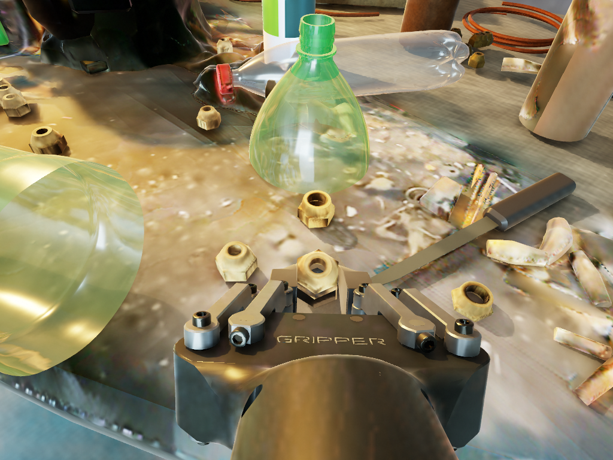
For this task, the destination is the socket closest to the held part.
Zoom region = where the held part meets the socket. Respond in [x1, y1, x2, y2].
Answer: [270, 220, 370, 320]
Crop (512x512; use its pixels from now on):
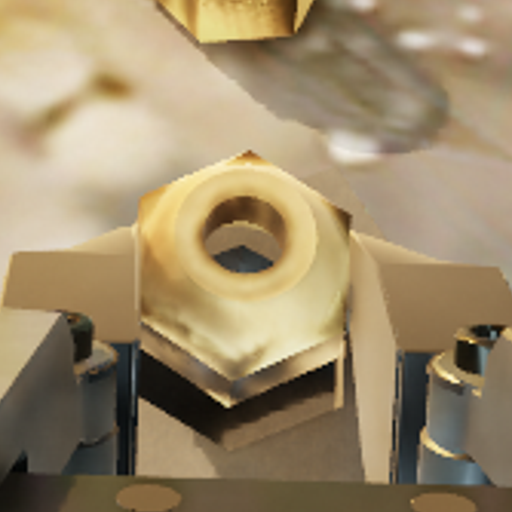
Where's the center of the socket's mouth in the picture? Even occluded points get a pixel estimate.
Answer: [235, 343]
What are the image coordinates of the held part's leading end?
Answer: [236, 294]
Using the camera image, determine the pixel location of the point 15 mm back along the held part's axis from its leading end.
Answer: [243, 246]
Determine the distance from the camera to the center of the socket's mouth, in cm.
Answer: 24.2 cm
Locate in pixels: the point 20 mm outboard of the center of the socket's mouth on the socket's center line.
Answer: [245, 238]
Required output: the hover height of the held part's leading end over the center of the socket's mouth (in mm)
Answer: 5.7 mm
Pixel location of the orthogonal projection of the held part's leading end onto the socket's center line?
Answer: [238, 315]
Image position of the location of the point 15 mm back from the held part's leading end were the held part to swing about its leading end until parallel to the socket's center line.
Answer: [243, 213]
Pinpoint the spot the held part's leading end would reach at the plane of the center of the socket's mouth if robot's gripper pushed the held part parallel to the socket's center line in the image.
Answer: [234, 323]
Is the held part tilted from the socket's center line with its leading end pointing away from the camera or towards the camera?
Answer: Away
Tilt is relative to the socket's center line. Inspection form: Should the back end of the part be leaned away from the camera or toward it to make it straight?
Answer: The back end should be leaned 16° away from the camera.
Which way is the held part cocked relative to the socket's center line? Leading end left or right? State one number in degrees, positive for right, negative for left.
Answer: -1
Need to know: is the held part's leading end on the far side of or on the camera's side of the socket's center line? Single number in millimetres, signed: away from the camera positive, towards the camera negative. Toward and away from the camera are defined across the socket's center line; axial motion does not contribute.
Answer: +2.9
